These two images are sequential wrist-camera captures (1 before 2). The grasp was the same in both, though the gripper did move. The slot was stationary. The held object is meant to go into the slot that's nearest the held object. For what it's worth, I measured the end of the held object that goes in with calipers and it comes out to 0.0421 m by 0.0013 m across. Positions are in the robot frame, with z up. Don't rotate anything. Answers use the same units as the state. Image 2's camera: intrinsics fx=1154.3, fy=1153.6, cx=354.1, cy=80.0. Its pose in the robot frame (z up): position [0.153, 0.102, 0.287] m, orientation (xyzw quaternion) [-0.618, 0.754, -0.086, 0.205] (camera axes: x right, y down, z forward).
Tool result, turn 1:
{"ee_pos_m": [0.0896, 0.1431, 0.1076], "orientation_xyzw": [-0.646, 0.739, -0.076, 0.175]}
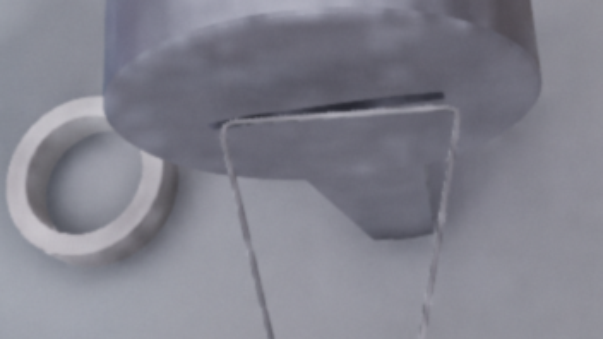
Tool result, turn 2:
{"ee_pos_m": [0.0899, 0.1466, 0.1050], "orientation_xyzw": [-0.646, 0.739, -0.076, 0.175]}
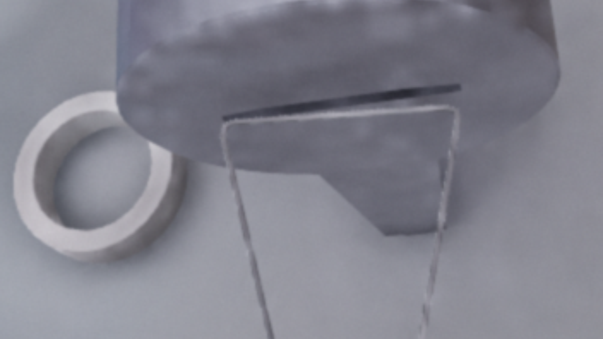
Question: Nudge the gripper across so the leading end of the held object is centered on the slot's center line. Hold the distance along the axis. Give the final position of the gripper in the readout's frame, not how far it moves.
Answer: [0.0901, 0.1483, 0.0955]
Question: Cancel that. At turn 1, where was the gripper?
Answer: [0.0896, 0.1431, 0.1076]
